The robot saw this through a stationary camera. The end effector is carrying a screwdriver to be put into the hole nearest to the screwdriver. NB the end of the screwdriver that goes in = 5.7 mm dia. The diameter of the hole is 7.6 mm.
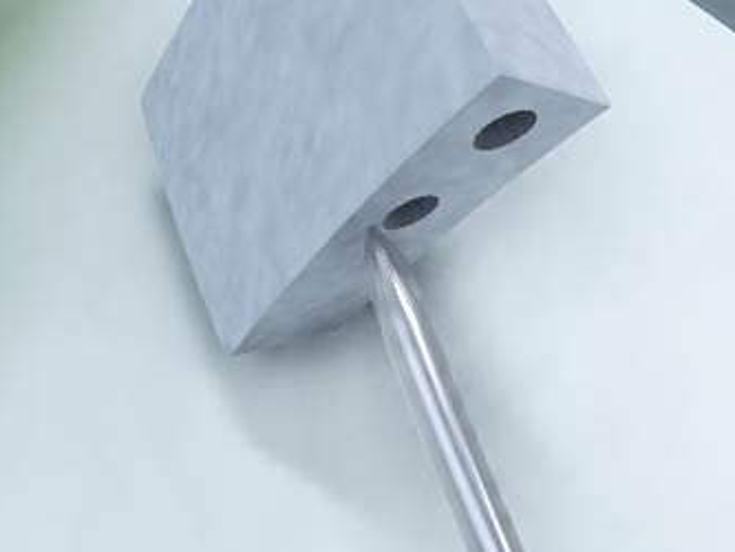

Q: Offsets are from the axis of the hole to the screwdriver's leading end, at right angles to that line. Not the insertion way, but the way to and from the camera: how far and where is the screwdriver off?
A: 3 mm too close to the camera
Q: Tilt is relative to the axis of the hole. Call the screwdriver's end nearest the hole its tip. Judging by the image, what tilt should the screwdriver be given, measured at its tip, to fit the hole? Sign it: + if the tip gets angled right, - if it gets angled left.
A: -4.8°
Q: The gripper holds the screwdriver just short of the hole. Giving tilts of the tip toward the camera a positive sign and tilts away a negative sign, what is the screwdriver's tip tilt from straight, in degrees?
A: -4.7°
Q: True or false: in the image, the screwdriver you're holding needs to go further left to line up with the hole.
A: False
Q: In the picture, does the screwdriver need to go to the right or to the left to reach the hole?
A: It needs to go to the right.
